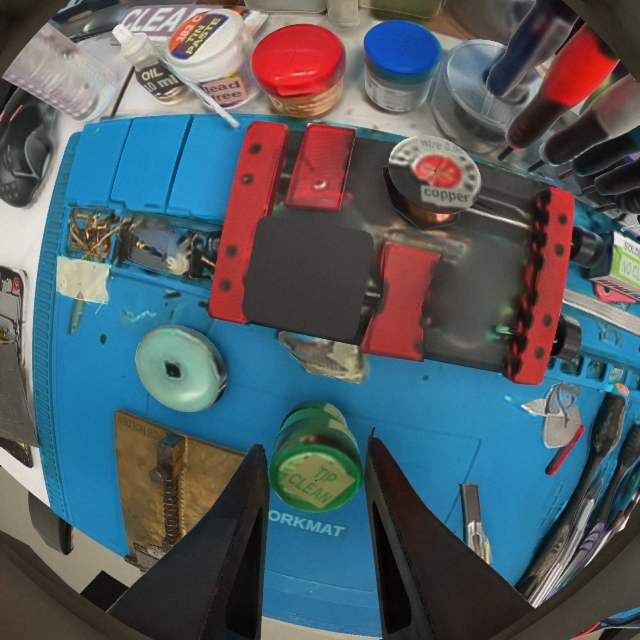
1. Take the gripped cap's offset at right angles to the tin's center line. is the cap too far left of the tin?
no

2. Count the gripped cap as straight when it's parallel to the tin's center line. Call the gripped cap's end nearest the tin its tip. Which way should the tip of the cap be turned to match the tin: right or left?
Right

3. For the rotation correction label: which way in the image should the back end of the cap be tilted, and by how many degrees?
Left, 7°

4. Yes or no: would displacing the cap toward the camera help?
No

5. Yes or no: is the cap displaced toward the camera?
Yes
